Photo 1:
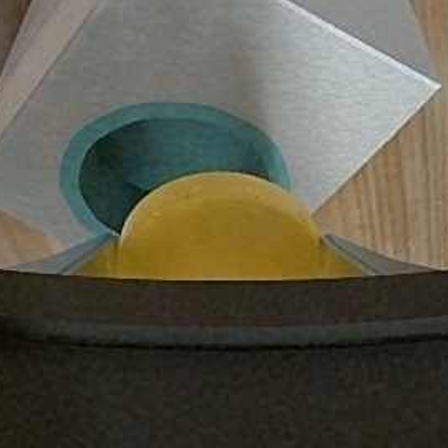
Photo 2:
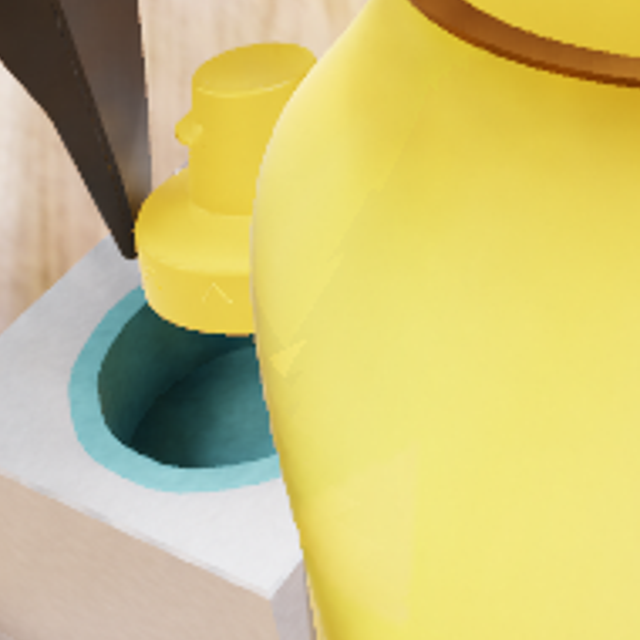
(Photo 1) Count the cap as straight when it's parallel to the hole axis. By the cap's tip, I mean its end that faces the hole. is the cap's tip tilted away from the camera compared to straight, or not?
yes

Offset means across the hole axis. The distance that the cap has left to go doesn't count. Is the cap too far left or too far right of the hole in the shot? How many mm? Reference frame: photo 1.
Right, 10.0 mm
